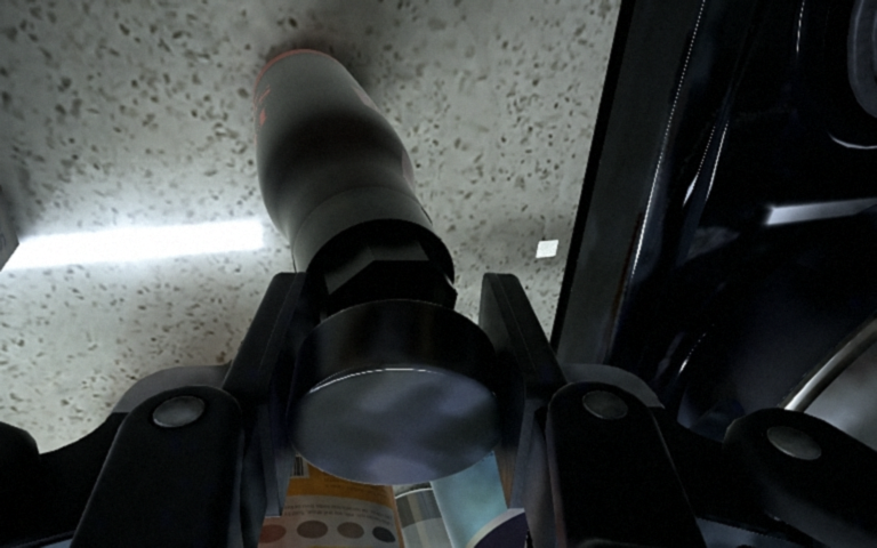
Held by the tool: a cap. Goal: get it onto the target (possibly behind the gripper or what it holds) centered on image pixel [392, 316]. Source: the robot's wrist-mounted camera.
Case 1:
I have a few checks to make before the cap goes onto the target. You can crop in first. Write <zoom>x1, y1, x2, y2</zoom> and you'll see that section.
<zoom>180, 140, 580, 540</zoom>
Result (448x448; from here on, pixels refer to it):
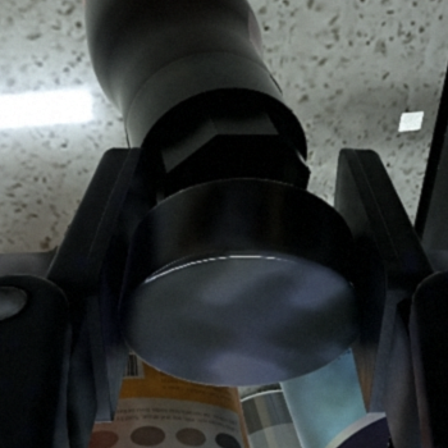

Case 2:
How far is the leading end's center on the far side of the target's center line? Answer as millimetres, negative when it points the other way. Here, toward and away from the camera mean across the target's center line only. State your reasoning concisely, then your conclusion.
Leading end at (243, 254), target at (237, 197)
Gap along the axis ≈ 17.1 mm
Pushed straight on, it lands at (219, 188)
Its miss has a component of 15.1 px to the near side
Scale that way ≈ 4.61 px/mm
Offset = 15.1 / 4.61 = 3.3 mm
=> -3.3

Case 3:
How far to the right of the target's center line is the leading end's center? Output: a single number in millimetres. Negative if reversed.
-2.3

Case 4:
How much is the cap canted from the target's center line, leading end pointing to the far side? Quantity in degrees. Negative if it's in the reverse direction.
-5

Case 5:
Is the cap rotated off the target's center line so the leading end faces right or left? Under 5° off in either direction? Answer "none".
Right

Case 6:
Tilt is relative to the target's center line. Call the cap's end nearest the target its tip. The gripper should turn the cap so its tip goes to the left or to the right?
So the tip goes to the left.

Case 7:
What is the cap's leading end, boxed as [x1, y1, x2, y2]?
[130, 174, 353, 316]

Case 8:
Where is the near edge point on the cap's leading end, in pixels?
(209, 177)

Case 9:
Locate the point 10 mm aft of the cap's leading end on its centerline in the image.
(243, 313)

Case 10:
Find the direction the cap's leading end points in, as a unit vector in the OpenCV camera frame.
[-0.06, -0.66, 0.75]

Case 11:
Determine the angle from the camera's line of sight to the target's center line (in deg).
39°

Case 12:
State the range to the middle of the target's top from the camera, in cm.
10.4 cm
